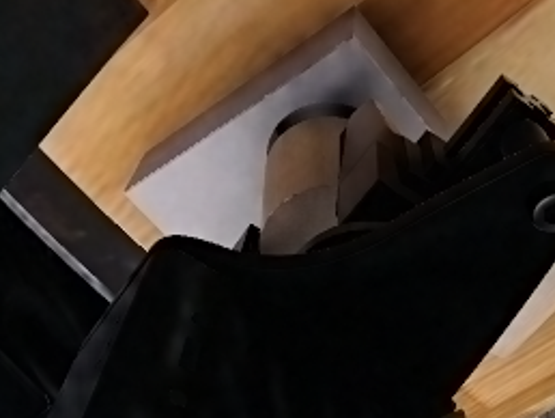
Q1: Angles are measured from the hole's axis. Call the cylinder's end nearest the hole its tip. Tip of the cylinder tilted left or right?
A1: Left

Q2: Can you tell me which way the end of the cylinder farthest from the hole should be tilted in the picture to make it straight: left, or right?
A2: Left
